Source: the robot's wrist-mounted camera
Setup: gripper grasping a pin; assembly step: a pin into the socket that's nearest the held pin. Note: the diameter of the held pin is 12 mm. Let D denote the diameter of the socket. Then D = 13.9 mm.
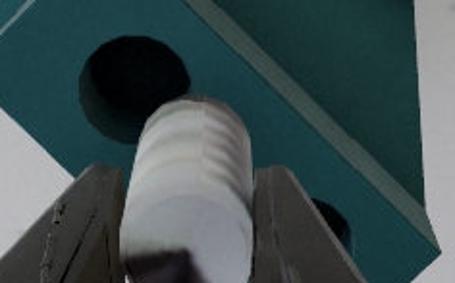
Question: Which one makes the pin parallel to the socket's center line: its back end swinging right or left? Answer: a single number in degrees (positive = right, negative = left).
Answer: 0
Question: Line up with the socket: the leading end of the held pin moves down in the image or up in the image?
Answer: Up
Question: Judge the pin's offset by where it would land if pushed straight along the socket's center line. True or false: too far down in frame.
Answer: True
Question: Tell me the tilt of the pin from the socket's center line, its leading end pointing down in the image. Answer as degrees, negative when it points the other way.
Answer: 1
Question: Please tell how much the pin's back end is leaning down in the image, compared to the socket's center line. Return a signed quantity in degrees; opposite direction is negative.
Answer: -1
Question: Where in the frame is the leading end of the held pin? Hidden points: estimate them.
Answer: (194, 145)
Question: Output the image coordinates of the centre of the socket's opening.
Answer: (134, 90)
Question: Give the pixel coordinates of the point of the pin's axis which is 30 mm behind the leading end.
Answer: (188, 226)
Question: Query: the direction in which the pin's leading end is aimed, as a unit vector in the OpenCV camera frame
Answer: [0.01, -0.12, 0.99]
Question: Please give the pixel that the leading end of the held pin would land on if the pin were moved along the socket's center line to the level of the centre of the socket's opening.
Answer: (200, 95)
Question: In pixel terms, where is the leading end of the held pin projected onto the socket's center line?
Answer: (120, 139)
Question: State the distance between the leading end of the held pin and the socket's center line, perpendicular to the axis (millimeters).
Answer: 8.2 mm
